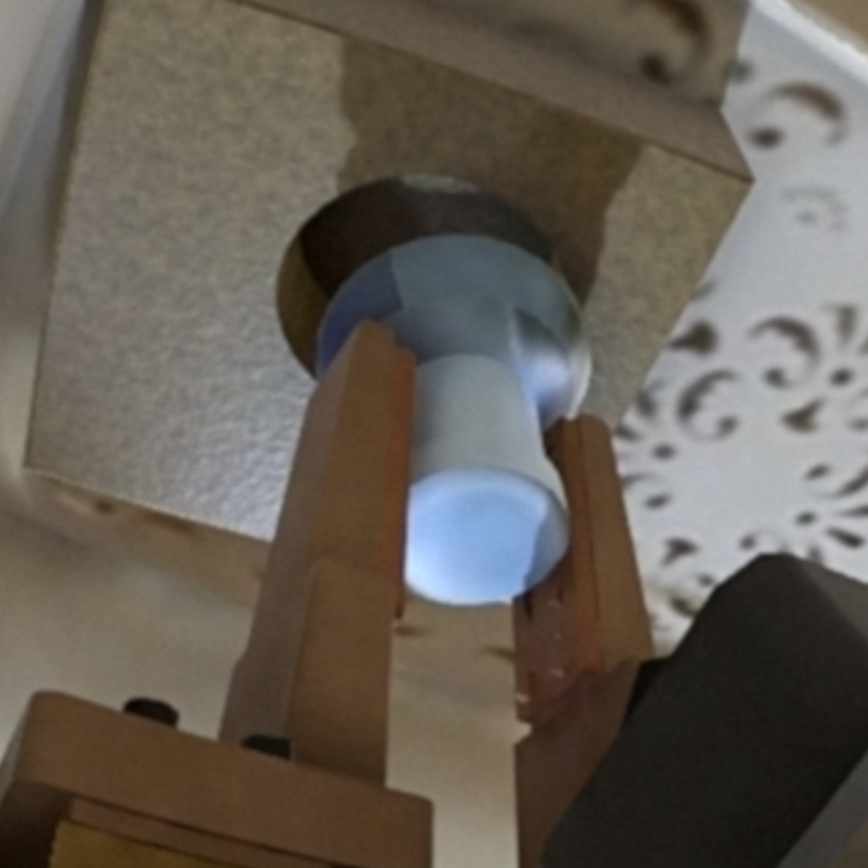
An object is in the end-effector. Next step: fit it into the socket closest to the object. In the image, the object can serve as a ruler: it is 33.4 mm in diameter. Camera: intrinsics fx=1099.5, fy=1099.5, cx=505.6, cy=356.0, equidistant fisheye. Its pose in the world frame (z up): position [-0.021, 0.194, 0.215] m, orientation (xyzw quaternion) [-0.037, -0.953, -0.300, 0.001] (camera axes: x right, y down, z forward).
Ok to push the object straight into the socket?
No. Tilt the object's tail end 5 degrees left, pivoting on its leading end. Shift the object 4.4 mm left and 2.0 mm to the near side. Then guide it straight in.
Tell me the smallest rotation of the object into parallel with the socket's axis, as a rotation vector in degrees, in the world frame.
[0, 5, 0]
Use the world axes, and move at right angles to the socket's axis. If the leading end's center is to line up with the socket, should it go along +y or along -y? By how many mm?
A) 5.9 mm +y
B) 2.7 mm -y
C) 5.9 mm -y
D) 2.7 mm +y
B
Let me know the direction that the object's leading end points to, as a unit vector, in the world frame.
[0.08, 0.00, -1.00]
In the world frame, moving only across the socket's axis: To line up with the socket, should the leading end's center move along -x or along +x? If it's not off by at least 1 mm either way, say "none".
+x
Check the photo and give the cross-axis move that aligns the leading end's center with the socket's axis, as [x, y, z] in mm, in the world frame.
[4.0, -2.7, 0.0]
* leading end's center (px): [452, 353]
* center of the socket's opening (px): [420, 307]
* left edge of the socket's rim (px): [274, 299]
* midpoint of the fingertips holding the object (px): [461, 413]
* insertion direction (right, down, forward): [-0.02, -0.57, 0.82]
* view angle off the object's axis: 35 degrees
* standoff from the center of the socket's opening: 7.2 mm
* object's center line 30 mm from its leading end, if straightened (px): [447, 520]
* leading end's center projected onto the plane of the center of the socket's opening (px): [453, 322]
